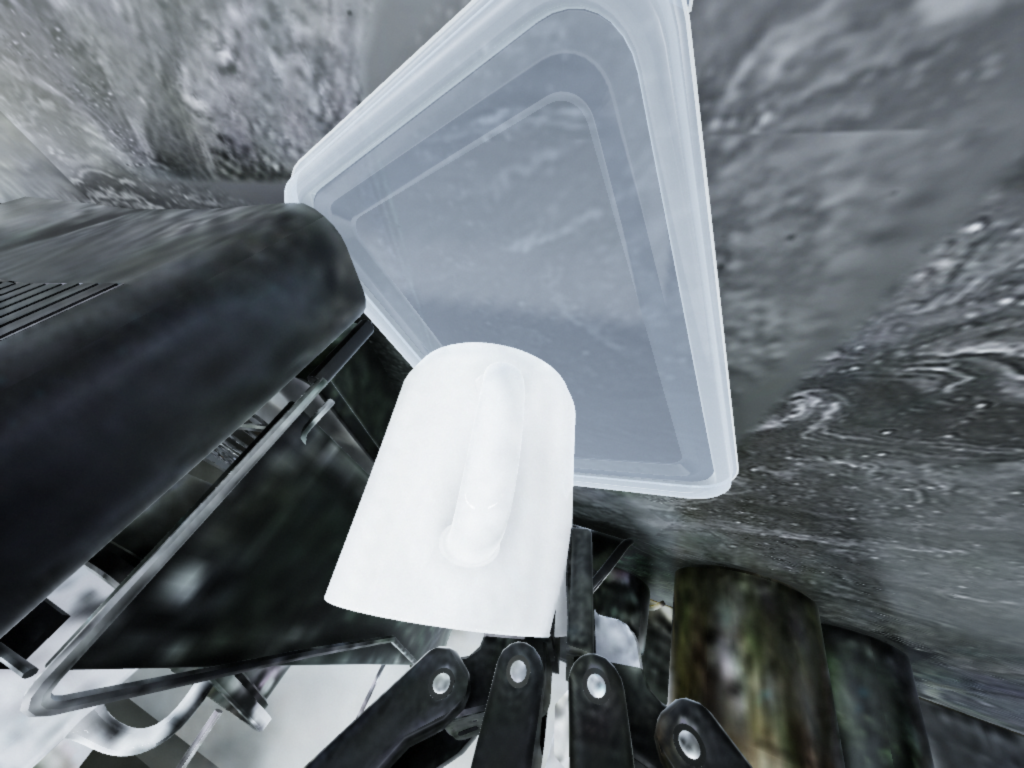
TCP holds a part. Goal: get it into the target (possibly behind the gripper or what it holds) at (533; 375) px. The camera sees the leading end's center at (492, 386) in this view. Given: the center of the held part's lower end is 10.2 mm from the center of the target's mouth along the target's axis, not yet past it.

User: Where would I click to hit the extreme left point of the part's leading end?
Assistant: (418, 370)
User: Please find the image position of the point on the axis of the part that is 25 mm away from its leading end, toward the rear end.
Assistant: (484, 436)
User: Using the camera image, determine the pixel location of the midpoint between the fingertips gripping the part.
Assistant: (566, 540)
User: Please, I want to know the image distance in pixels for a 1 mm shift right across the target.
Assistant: 2.1
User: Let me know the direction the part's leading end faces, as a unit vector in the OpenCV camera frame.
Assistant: [0.12, -0.85, 0.51]
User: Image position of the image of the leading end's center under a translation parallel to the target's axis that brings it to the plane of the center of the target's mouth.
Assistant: (500, 371)
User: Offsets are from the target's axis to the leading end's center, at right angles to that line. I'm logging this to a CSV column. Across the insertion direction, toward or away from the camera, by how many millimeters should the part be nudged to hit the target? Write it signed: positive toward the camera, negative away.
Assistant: 7.7
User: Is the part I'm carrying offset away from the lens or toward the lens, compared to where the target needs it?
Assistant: It's offset away from the lens.
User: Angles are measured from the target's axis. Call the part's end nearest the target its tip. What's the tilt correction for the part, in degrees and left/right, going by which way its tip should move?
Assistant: 14° right
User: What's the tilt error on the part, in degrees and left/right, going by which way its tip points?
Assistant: 14° left
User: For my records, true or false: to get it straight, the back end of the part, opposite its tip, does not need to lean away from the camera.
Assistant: True
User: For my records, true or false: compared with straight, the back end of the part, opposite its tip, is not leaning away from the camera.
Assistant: False
